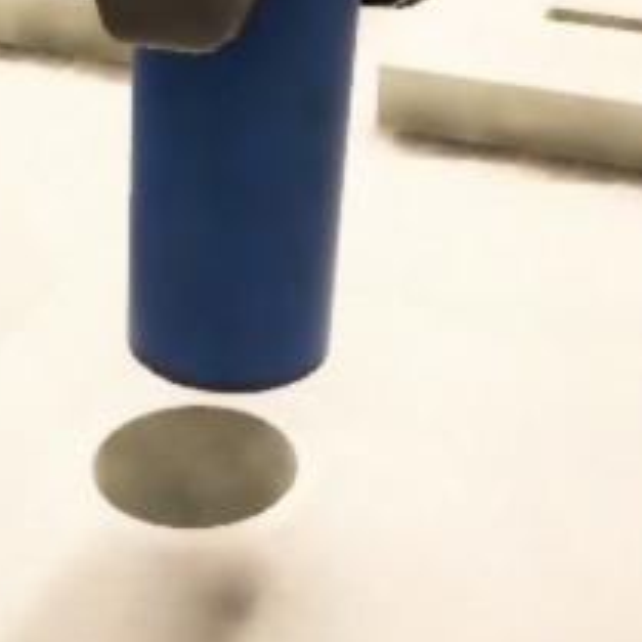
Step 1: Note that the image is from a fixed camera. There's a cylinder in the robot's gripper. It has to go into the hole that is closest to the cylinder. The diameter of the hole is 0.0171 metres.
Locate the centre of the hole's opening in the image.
(195, 463)
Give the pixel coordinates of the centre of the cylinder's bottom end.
(228, 345)
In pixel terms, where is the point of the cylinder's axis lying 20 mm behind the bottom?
(240, 104)
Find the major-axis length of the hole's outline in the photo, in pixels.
204 px
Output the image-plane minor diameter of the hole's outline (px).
121 px
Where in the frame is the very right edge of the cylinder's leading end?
(329, 348)
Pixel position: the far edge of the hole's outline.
(194, 405)
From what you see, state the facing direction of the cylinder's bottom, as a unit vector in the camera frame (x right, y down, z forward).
[-0.05, 0.86, 0.50]
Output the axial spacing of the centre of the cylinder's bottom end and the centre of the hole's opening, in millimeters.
14.3 mm
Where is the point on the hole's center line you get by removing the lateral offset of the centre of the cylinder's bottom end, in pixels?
(190, 319)
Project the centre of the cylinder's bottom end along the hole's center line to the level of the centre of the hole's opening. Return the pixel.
(230, 490)
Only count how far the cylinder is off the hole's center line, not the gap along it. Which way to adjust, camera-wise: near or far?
Far.
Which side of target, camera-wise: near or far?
Near.
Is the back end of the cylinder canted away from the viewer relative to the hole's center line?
yes
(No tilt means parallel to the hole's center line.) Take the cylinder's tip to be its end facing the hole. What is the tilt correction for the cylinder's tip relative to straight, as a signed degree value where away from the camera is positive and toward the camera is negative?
+3°
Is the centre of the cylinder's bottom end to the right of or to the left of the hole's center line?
right
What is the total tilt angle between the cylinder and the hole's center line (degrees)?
4 deg
